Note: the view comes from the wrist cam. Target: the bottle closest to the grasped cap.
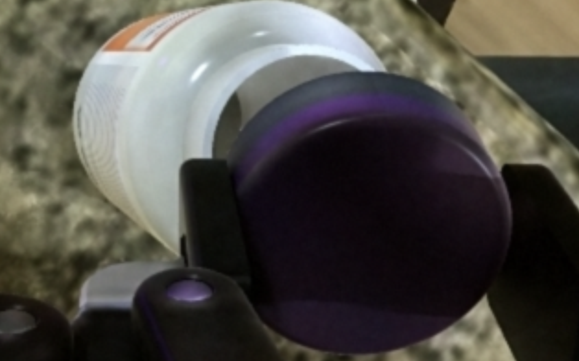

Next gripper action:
Tilt the grasped cap's tail end 25 degrees up in the image, pivoting on its leading end. Shift the grasped cap 3.7 mm up in the image and 3.4 mm closer to the camera. Then slide it straight on.
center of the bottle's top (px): (308, 153)
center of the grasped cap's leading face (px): (352, 192)
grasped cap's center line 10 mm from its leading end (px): (364, 229)
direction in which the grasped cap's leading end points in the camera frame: [-0.02, -0.44, 0.90]
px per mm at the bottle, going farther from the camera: 6.1
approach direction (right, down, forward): [-0.19, -0.04, 0.98]
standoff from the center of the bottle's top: 13.6 mm
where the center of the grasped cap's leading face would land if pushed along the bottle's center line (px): (321, 182)
